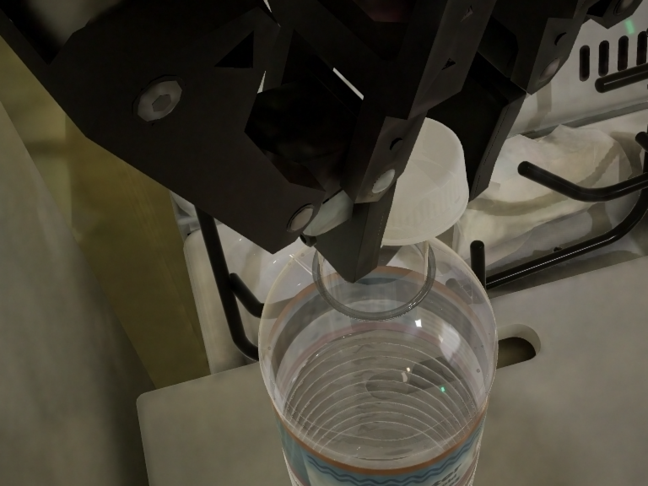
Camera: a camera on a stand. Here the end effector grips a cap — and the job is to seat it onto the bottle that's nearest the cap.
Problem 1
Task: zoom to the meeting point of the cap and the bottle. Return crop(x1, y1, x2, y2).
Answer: crop(250, 130, 550, 430)
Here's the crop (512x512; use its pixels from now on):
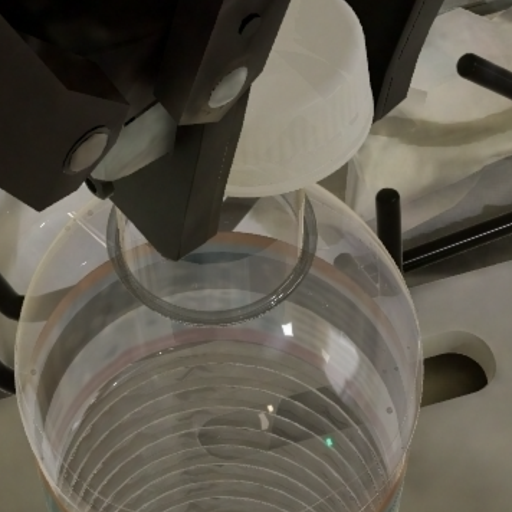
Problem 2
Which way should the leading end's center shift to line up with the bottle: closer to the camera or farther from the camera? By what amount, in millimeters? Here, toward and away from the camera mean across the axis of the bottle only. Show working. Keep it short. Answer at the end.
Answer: Leading end at (259, 115), bottle at (211, 229)
Gap along the axis ≈ 16.7 mm
Pushed straight on, it lands at (259, 190)
Its miss has a component of 38.6 px farther from the camera
Scale that way ≈ 6.14 px/mm
Offset = 38.6 / 6.14 = 6.3 mm
So: closer, 6.3 mm
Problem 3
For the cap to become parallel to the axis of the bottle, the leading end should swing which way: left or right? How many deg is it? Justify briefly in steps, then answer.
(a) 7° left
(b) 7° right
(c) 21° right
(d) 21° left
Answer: Leading end at (259, 115)
10 mm back along its center line: (250, 56)
If it were straight, that would be at (260, 65)
The difference has a component of 9.5 px left
At about 8.24 px/mm, that's 9.5 / 8.24 = 1.2 mm
Its upper end leans asin(1.2 / 10) = 7° that way, so its leading end points right
So: a
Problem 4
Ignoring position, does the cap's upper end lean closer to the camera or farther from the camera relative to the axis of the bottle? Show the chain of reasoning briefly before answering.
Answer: If it were straight, the cap would be seen about 37° from end-on
It's seen about 47° from end-on
Its upper end leans 47 - 37 = 10° farther from the camera, so its leading end points closer to the camera
So: farther
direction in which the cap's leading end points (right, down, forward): [0.18, 0.68, 0.71]
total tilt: 11°
